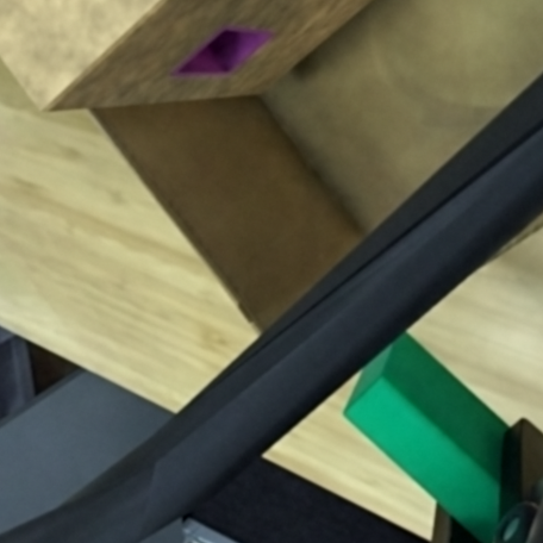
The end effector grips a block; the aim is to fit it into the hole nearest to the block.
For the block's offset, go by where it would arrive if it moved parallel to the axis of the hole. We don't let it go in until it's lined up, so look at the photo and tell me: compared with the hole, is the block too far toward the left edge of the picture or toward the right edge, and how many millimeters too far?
Toward the left edge, 18.0 mm
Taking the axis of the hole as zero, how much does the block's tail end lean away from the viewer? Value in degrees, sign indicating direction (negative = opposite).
+1
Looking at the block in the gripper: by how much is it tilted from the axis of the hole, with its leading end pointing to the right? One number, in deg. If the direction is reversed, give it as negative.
-10
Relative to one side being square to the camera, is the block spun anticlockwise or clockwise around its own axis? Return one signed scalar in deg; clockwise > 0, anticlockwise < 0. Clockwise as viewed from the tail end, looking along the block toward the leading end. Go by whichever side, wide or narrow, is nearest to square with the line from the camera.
-28
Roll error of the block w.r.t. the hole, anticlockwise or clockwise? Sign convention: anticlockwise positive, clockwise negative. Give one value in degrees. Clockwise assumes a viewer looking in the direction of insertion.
+2
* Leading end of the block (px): [372, 367]
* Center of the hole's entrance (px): [226, 52]
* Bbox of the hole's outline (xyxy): [176, 29, 270, 72]
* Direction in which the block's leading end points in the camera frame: [-0.74, -0.68, -0.01]
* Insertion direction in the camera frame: [-0.60, -0.80, 0.03]
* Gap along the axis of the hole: 85.3 mm
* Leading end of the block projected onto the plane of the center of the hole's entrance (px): [168, 95]
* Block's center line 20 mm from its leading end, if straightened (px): [421, 432]
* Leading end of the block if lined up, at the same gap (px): [430, 322]
